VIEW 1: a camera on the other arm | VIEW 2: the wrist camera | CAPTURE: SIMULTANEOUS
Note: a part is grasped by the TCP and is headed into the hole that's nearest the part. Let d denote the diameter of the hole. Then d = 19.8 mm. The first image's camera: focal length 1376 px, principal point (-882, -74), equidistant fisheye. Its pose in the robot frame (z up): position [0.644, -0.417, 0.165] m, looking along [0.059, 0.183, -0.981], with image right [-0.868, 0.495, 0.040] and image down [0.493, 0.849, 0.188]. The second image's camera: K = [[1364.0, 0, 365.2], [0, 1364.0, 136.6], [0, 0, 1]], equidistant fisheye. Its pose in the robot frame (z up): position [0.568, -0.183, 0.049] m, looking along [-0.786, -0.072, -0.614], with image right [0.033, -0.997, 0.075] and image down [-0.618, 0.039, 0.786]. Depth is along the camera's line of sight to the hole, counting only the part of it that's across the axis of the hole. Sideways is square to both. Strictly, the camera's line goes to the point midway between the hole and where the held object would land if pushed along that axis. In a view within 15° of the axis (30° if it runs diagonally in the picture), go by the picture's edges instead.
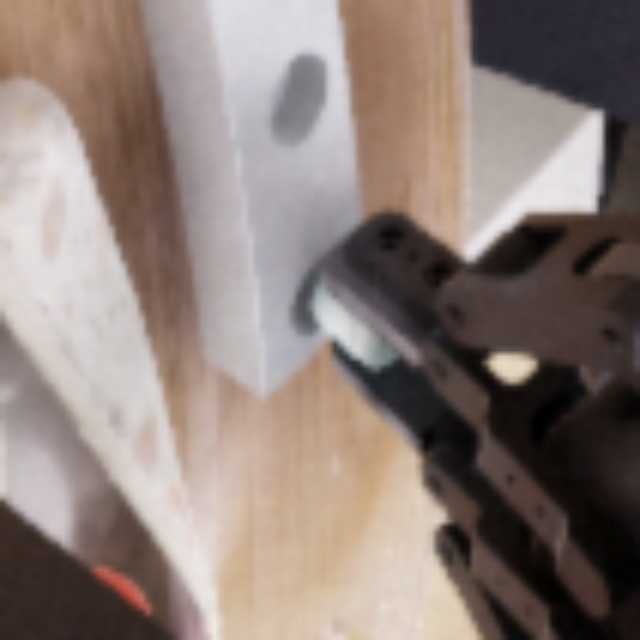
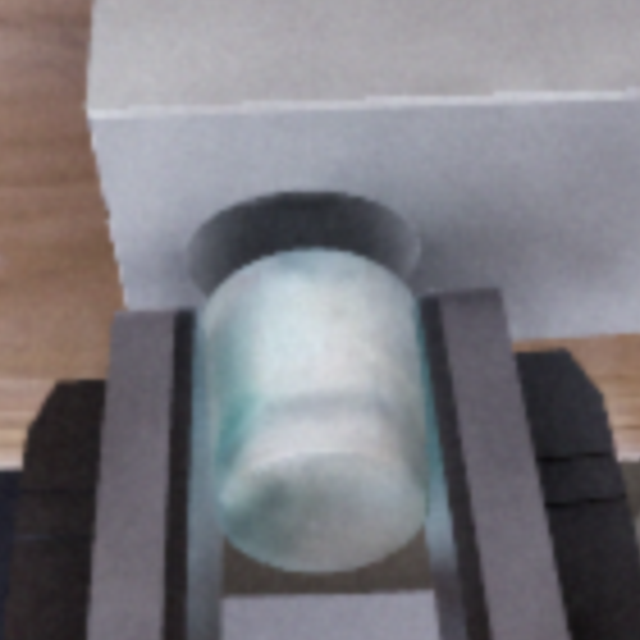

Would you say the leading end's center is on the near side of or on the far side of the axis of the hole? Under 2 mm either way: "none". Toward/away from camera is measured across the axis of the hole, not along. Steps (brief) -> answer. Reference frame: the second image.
The second image: leading end at (310, 328), hole at (302, 259)
The first image: leading end at (344, 287), hole at (319, 293)
Let g be the gap along the axis, d the offset away from the second image's camera, and s the offset to the right in the second image
s ≈ 0.3 mm
In the second image it looks 5.9 mm out along the axis: 0.84 g + 0.54 d = 5.9
In the first image it looks -3.8 mm across the axis (down is positive): -0.82 d - 0.58 s = -3.8
Solving: g = 4.2 mm, d = 4.4 mm
=> Far side

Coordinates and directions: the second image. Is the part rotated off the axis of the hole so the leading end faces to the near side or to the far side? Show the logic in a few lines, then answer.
If it were straight, the part would be seen about 60° from end-on
It's seen about 46° from end-on
Its back end leans 60 - 46 = 14° to the near side, so its leading end points to the far side
=> Far side
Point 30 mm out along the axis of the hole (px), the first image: (413, 349)
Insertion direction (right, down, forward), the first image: [-0.04, -0.19, 0.98]
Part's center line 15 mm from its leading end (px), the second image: (320, 466)
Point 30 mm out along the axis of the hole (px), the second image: (323, 599)
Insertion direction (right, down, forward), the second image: [-0.07, -0.79, 0.61]
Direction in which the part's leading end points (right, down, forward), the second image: [-0.08, -0.61, 0.79]
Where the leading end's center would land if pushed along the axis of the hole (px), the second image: (307, 287)
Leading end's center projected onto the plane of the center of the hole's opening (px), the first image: (331, 280)
